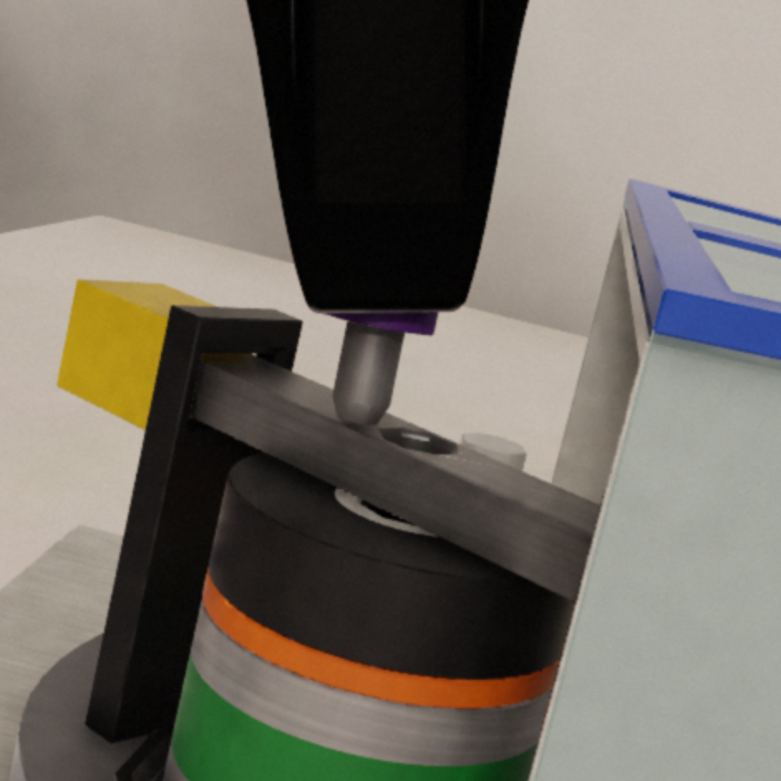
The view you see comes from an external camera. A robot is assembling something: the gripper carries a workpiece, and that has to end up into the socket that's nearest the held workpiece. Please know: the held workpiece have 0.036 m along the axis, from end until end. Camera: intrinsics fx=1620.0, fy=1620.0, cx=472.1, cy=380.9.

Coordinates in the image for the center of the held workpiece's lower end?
(357, 421)
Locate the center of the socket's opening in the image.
(418, 441)
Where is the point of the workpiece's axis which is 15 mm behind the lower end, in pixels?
(378, 315)
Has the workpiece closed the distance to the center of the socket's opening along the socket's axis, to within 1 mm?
yes
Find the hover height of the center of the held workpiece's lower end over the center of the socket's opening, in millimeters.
1 mm
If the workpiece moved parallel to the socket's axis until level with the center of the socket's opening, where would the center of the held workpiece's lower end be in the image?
(355, 427)
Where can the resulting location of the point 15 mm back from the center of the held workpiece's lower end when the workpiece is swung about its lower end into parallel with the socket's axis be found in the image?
(381, 317)
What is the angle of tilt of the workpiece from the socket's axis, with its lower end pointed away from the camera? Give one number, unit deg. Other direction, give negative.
-5
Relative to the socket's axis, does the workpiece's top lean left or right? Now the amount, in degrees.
left, 2°
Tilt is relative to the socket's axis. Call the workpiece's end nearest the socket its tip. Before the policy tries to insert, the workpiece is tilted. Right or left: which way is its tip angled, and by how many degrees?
Right, 2 degrees
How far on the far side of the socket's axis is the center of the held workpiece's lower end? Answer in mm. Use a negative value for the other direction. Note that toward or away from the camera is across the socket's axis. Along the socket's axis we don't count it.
0
